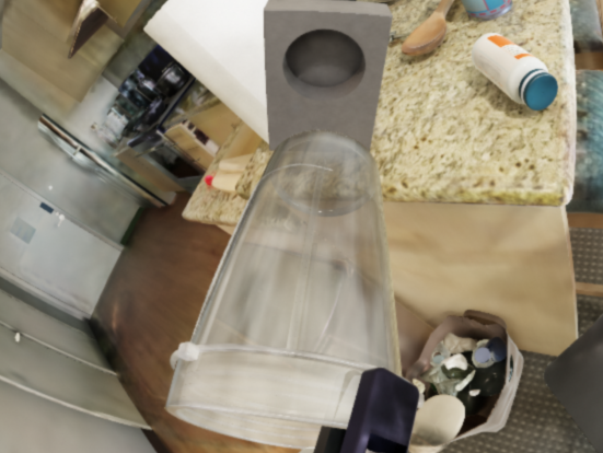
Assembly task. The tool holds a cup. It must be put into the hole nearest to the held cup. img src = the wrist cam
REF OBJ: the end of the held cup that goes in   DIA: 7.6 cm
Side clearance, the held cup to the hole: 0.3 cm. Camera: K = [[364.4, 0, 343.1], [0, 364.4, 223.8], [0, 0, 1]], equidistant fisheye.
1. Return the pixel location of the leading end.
[323, 173]
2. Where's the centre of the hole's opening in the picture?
[324, 66]
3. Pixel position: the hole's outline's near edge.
[324, 29]
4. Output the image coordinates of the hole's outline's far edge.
[323, 101]
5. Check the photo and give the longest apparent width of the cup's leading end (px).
108 px
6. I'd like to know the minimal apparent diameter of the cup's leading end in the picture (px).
81 px
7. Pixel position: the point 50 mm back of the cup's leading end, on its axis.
[314, 232]
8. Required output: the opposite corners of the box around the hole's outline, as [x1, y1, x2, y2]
[282, 29, 365, 101]
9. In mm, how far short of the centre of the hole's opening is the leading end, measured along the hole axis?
Hard to tell at this size: roughly 148 to 187 mm. A closer look would settle it.
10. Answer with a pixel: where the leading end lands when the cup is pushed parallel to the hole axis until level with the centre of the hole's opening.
[324, 63]
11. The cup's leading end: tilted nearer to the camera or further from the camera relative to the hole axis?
Further
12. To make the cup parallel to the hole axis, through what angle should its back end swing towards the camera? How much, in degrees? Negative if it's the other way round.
-2
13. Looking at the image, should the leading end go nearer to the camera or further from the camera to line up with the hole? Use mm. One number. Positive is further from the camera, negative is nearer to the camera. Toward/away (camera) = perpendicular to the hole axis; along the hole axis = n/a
4
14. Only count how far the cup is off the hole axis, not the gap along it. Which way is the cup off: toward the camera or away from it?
Toward the camera, 4 mm.
